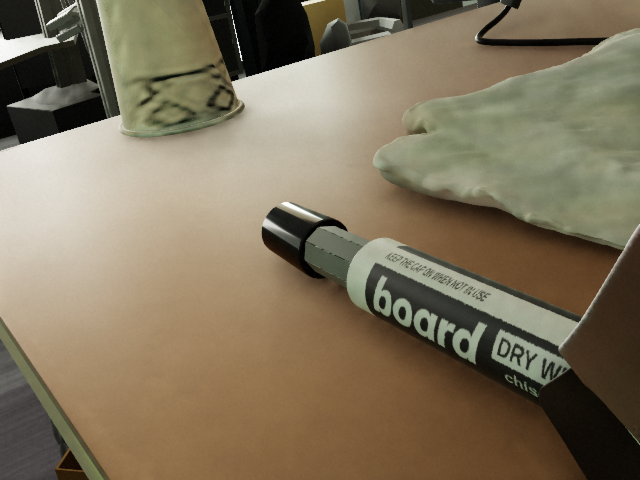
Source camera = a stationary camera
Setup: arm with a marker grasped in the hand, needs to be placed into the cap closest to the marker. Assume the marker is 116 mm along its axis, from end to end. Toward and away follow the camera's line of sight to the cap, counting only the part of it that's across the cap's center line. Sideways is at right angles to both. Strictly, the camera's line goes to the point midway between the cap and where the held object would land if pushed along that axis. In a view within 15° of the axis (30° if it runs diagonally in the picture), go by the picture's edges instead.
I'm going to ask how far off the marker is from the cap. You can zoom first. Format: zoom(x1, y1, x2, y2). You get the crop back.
zoom(210, 160, 400, 350)
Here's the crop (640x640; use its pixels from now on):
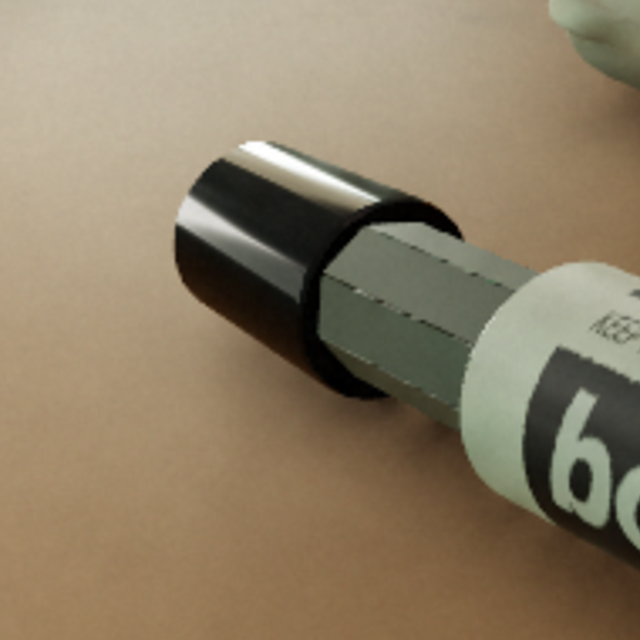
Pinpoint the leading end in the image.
(386, 298)
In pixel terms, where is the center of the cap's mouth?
(388, 300)
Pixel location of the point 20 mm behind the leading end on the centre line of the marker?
(524, 363)
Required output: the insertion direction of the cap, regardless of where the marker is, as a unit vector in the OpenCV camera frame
[-0.52, -0.26, 0.81]
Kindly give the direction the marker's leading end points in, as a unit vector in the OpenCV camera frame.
[-0.51, -0.23, 0.83]
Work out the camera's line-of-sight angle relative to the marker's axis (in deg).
35°
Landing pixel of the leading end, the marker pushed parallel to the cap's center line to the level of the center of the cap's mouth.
(365, 288)
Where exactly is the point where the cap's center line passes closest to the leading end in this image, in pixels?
(409, 311)
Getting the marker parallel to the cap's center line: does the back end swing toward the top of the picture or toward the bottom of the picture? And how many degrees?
Down, 1°
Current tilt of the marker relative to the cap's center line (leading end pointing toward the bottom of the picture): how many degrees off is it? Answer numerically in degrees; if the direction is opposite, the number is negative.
1
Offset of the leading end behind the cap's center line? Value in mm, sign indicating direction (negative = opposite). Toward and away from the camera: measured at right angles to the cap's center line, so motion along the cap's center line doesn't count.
-2.7
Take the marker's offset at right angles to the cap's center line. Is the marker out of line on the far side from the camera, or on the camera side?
On the camera side, 2.7 mm.
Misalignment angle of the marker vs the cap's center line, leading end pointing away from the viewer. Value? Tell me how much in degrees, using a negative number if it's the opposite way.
1
